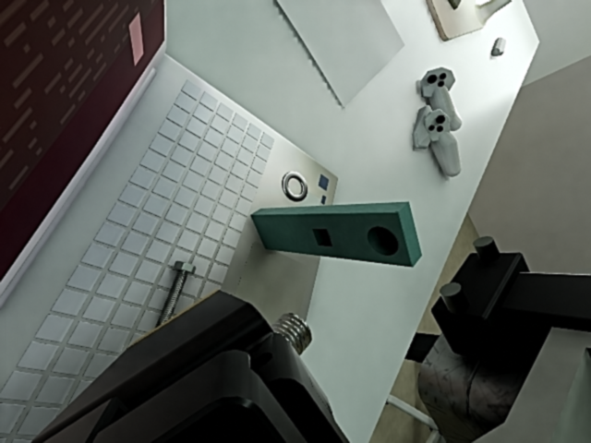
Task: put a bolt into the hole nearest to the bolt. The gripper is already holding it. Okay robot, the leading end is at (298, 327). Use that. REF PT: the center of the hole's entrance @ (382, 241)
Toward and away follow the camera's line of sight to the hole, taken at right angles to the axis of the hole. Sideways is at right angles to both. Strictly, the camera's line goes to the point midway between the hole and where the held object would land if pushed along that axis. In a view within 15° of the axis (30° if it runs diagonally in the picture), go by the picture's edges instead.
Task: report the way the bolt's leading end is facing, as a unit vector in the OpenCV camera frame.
[0.61, -0.41, 0.68]
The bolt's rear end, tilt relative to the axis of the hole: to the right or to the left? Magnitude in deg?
right, 1 degree
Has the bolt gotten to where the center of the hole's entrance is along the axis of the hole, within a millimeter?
no
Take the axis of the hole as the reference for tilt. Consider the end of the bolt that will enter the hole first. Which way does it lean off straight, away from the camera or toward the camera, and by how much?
Away from the camera, 6°
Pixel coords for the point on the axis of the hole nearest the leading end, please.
(298, 328)
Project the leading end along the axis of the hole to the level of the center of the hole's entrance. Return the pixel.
(381, 240)
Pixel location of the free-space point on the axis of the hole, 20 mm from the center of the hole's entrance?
(366, 257)
